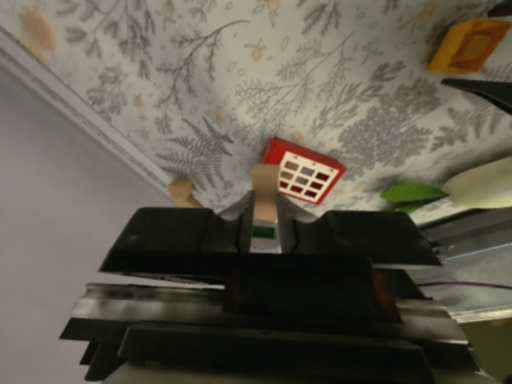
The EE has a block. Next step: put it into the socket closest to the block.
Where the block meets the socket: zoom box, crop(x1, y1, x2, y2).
crop(200, 120, 350, 270)
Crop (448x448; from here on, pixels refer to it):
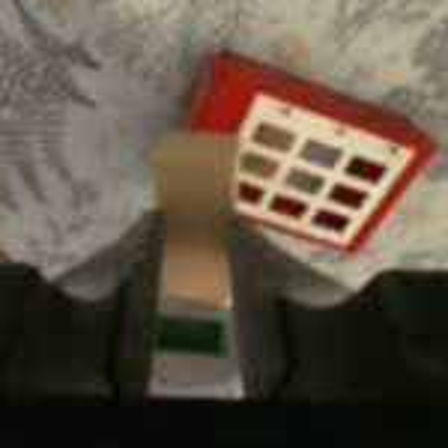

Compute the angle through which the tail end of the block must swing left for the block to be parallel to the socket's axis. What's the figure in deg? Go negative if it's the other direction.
-7

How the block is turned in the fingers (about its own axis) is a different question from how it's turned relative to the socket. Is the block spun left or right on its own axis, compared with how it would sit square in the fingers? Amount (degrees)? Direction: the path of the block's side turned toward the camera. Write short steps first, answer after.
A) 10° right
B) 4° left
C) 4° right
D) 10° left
Across its leading end, its midline runs from (170, 281) to (229, 290)
Square in the fingers, that would run from (170, 285) to (230, 285)
So it's rolled about 10° left
=> D

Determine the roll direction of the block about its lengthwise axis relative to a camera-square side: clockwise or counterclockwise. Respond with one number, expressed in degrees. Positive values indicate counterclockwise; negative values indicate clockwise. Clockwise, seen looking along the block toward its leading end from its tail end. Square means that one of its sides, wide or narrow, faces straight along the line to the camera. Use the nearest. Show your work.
Across its leading end, its midline runs from (170, 281) to (229, 290)
Square to the camera, that would run from (170, 285) to (230, 285)
So it's rolled about 11° clockwise
=> -11

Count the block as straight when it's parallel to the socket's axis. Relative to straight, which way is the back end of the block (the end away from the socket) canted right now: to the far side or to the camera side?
Camera side

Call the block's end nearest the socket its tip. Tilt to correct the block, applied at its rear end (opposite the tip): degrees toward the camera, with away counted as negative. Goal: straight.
-15°

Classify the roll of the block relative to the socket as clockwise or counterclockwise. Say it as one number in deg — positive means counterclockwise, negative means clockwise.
-10

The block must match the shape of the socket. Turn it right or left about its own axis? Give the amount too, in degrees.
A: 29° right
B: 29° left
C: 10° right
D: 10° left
C

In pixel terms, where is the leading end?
(199, 285)

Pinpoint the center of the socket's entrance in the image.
(190, 335)

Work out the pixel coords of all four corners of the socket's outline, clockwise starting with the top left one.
(160, 317), (220, 323), (222, 354), (157, 348)

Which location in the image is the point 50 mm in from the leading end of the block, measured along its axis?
(197, 203)

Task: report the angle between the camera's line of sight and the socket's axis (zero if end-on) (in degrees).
41°

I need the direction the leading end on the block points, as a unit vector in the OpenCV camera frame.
[0.07, 0.67, 0.74]

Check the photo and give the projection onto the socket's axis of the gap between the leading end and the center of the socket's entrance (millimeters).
36.9 mm

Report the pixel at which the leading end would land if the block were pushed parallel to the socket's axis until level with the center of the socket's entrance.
(189, 343)
